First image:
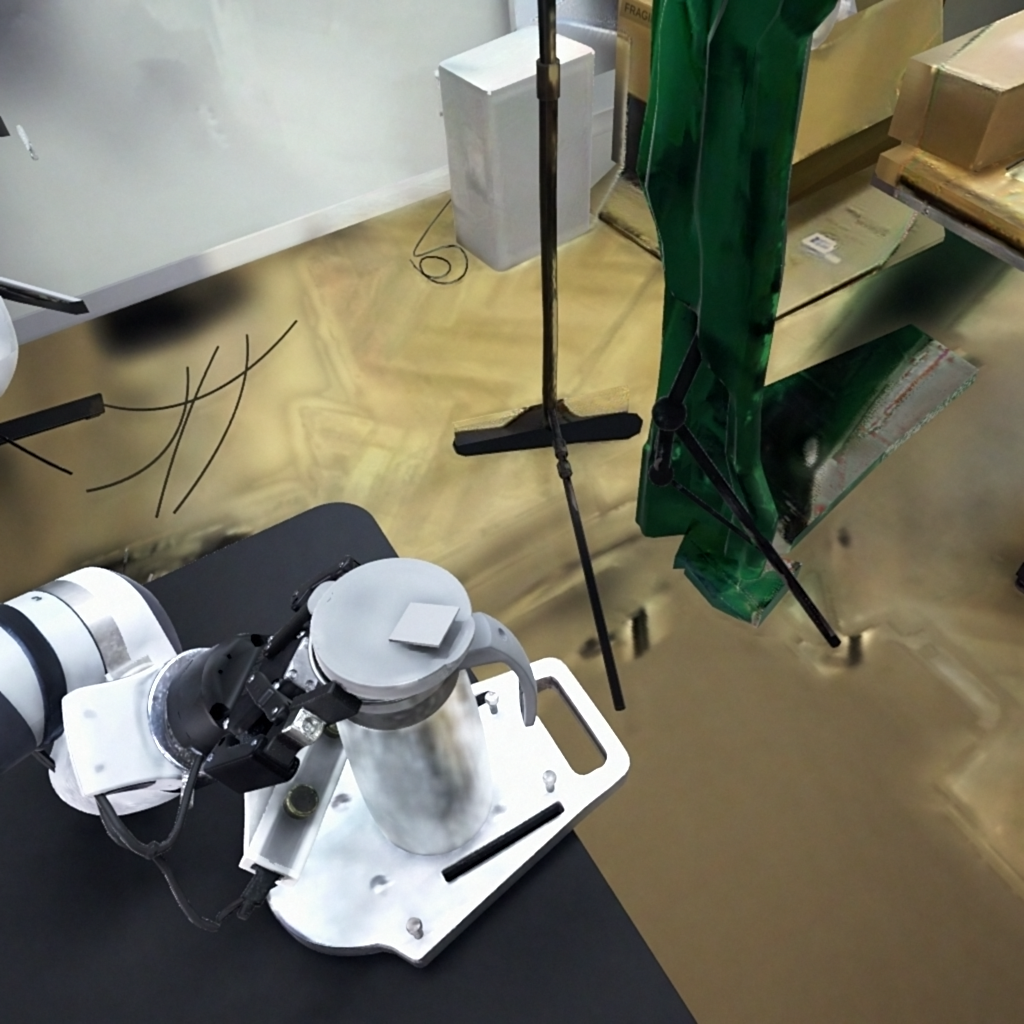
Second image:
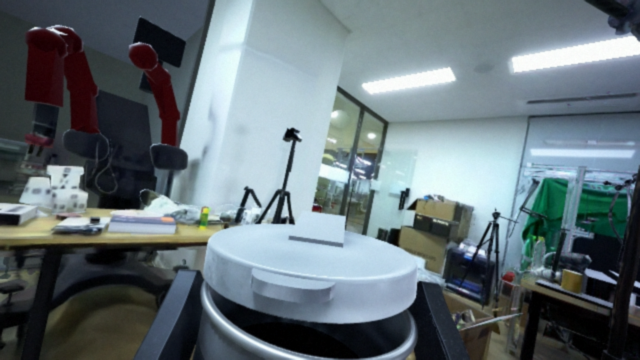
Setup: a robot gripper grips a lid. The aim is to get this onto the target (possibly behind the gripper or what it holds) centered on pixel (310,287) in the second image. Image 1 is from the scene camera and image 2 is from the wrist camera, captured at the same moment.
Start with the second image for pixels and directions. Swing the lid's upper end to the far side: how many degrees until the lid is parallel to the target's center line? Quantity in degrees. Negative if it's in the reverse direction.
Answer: 0

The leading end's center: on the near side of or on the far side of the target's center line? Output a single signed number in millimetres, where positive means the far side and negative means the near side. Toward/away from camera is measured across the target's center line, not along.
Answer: 7.1

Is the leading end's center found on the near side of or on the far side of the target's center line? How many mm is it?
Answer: Far side, 7.1 mm

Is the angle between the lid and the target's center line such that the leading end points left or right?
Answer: Right

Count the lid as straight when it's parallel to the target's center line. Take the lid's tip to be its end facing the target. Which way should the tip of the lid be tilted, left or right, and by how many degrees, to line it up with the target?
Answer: Left, 5 degrees
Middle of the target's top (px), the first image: (382, 635)
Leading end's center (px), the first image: (394, 631)
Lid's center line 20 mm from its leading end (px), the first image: (389, 609)
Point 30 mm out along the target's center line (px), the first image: (373, 605)
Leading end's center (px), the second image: (311, 270)
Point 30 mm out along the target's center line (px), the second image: (325, 216)
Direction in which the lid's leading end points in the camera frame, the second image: [-0.12, 0.99, -0.04]
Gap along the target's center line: 4.5 mm
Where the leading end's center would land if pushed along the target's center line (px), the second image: (308, 280)
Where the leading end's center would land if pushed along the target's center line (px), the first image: (395, 636)
